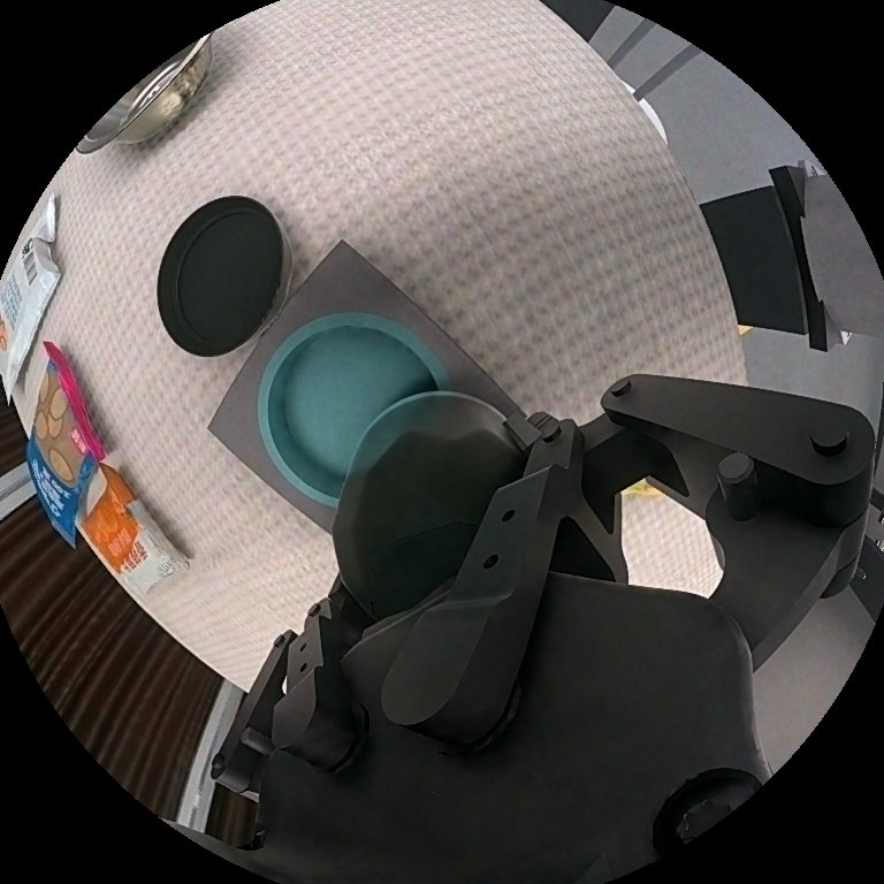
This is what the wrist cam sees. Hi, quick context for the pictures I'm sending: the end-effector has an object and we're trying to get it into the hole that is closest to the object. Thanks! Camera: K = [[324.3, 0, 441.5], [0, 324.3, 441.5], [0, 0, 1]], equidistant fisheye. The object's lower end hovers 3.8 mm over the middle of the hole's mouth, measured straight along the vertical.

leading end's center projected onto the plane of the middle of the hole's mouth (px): (440, 475)
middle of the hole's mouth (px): (350, 420)
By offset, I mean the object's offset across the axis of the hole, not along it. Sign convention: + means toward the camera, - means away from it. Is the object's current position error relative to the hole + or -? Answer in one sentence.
The error is -.
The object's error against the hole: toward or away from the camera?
Away
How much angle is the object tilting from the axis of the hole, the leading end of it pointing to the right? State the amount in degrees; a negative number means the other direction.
-1.2
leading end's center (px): (440, 479)
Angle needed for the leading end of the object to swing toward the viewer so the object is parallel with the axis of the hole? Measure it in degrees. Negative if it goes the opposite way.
-0.5
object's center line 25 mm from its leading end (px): (444, 511)
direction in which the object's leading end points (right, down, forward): [-0.06, -0.36, 0.93]
